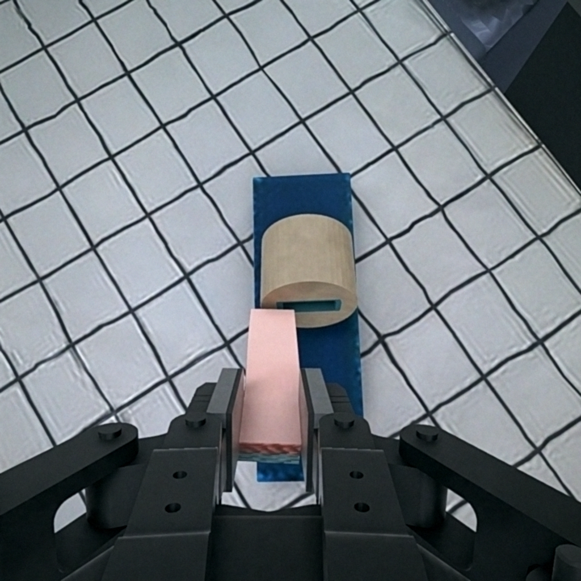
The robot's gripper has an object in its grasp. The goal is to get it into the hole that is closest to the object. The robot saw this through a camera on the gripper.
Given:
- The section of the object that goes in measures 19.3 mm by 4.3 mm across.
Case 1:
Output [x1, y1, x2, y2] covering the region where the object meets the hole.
[160, 250, 400, 490]
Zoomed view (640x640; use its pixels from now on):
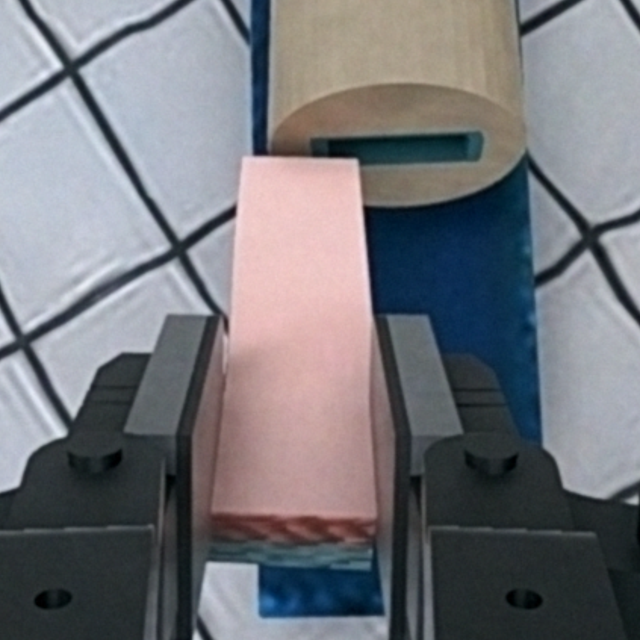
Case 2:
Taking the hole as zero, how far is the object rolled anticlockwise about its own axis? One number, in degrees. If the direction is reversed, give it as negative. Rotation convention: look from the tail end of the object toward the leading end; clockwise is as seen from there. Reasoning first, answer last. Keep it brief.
Across its leading end, its midline runs from (243, 165) to (357, 167)
Matched to the hole, that would run from (243, 170) to (357, 162)
So it's rolled about 6° clockwise
So: -6
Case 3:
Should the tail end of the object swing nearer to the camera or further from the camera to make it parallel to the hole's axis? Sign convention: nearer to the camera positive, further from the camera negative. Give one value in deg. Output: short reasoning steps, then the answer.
If it were straight, the object would be seen about 62° from end-on
It's seen about 35° from end-on
Its tail end leans 62 - 35 = 27° nearer to the camera, so its leading end points further from the camera
So: -27
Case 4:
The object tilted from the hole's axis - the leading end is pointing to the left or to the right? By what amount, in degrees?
1° left
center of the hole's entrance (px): (397, 150)
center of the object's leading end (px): (300, 166)
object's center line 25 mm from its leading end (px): (299, 263)
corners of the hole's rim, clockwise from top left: (323, 139), (470, 134), (468, 159), (327, 165)
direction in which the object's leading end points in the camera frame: [-0.02, -0.53, 0.85]
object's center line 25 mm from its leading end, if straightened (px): (299, 309)
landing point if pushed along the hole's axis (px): (300, 148)
